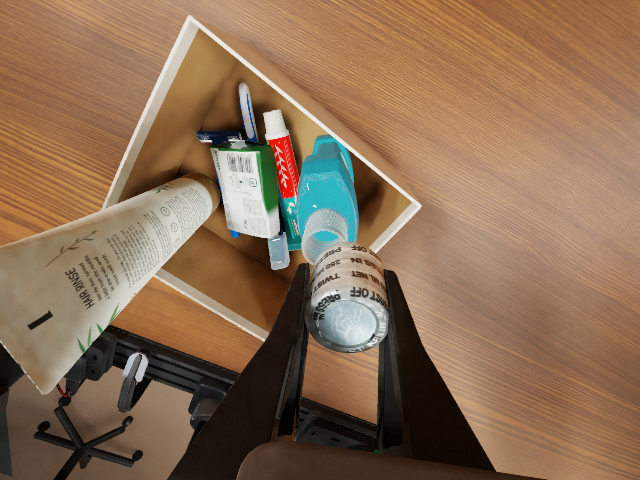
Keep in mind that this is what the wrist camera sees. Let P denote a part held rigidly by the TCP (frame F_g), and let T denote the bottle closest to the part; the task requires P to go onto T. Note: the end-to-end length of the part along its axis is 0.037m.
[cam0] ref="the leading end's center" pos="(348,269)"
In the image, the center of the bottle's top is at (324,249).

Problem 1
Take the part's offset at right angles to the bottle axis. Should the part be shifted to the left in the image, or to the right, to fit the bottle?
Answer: It should be shifted to the left.
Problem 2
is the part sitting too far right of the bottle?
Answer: yes
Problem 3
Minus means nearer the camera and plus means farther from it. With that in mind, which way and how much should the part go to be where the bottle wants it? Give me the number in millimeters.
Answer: -1.1 mm
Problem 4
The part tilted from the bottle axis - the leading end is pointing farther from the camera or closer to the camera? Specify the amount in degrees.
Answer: 0 degrees
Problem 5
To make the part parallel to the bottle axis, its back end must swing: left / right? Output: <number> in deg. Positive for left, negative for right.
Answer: -2
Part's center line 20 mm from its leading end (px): (347,296)
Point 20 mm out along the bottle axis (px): (321,269)
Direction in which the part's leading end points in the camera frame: [0.10, -0.45, 0.89]
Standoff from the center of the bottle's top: 16.9 mm
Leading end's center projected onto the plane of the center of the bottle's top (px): (347,252)
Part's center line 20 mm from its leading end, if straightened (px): (348,296)
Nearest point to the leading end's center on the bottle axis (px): (321,266)
